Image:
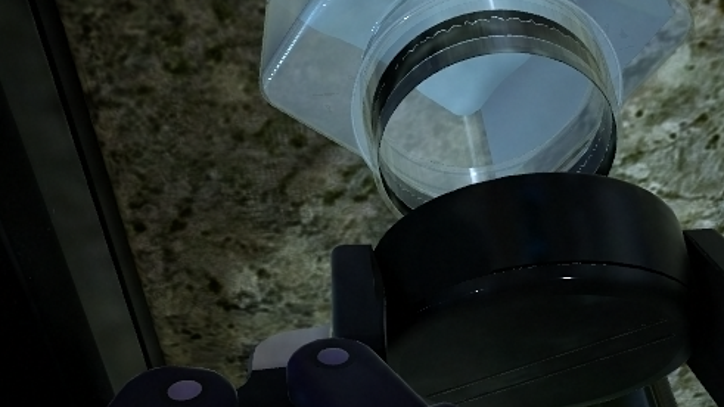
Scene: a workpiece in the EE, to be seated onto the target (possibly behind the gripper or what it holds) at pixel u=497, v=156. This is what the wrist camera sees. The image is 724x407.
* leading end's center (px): (522, 258)
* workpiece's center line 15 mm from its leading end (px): (534, 335)
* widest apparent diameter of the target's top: 256 px
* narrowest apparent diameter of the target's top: 200 px
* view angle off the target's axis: 38°
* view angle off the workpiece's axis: 61°
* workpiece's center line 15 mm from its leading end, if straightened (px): (537, 320)
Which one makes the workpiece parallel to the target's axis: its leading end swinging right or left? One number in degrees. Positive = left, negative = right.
4
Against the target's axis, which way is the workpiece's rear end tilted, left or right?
left
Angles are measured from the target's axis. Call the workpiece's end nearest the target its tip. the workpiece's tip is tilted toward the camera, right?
yes
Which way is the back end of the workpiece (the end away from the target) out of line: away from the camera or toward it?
Away from the camera
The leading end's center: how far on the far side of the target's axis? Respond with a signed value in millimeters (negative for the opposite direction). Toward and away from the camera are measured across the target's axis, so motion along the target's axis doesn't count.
6.0
